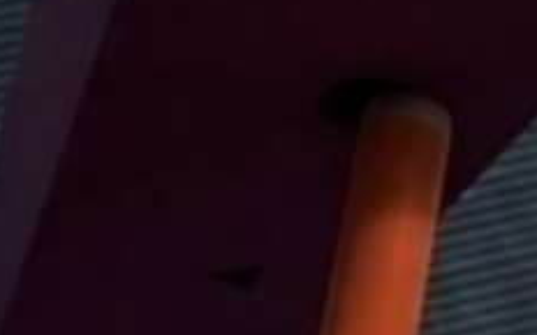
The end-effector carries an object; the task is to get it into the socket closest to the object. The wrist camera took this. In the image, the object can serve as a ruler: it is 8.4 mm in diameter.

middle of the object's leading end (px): (408, 115)
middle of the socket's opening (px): (366, 102)
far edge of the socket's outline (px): (369, 127)
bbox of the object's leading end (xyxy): [364, 91, 452, 138]
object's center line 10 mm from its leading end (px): (391, 209)
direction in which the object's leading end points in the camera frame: [0.18, -0.93, 0.33]
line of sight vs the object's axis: 59°
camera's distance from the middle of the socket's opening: 13.0 cm
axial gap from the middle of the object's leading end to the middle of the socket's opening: 2.7 mm
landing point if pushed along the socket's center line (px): (405, 90)
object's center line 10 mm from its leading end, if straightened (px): (419, 211)

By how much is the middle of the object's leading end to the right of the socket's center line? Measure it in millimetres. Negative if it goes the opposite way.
3.8

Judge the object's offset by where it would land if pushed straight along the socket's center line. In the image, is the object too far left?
No

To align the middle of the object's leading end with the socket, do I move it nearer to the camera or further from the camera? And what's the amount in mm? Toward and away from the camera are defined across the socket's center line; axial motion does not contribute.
further, 1.4 mm

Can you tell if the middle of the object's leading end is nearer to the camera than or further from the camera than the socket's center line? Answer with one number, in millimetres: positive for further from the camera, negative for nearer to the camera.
-1.4

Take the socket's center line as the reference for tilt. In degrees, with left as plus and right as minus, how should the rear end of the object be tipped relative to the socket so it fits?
-15°

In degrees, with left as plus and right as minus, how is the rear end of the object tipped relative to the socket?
+15°

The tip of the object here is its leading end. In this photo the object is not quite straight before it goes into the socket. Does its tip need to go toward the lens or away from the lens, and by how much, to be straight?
Toward the lens, 2°

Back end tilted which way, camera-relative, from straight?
Toward the camera.
